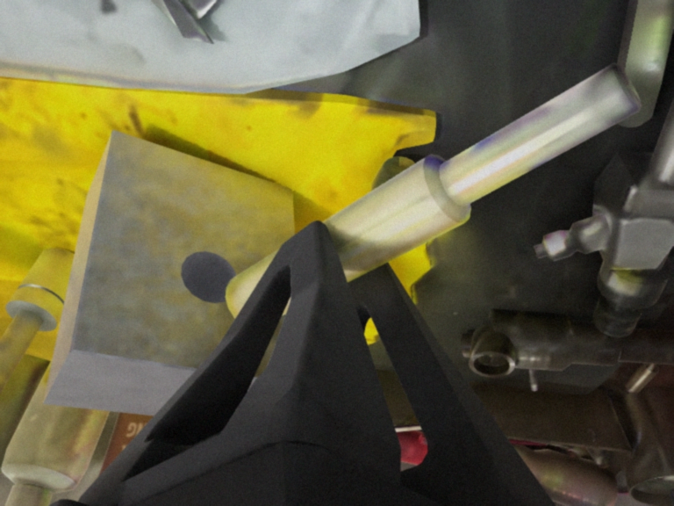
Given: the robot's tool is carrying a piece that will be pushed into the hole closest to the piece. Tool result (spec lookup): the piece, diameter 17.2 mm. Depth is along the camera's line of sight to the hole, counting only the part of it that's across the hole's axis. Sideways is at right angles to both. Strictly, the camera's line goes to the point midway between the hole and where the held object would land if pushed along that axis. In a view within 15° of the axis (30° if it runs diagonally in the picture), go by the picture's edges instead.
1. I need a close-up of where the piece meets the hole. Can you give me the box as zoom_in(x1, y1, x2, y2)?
zoom_in(80, 90, 410, 420)
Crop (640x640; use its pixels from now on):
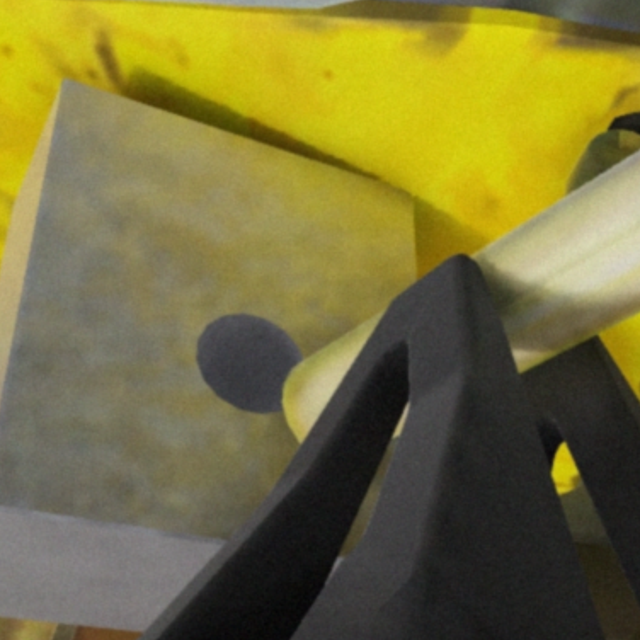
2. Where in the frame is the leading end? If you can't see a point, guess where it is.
(326, 410)
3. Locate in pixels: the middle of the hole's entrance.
(252, 362)
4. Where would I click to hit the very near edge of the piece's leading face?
(299, 446)
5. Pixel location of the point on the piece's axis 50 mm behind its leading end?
(550, 283)
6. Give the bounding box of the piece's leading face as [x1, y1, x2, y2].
[280, 359, 369, 462]
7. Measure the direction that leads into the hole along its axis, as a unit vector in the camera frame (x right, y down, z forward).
[-0.52, 0.53, 0.67]
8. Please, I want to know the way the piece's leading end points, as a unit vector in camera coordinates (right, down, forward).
[-0.68, 0.38, 0.62]
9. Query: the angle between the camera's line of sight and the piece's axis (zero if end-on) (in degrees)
42°
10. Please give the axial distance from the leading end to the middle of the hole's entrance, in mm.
9.1 mm
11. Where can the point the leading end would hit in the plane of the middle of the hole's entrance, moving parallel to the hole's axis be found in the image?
(302, 436)
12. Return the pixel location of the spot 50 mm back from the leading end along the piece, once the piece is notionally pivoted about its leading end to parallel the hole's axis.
(489, 227)
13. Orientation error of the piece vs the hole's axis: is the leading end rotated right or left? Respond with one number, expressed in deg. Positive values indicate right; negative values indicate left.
-13
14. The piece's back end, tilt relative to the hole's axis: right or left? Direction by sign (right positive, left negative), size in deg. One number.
13
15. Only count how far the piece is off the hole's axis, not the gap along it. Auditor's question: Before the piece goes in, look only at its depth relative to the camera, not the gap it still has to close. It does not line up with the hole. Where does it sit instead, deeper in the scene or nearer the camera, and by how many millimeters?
Nearer the camera, 5.6 mm
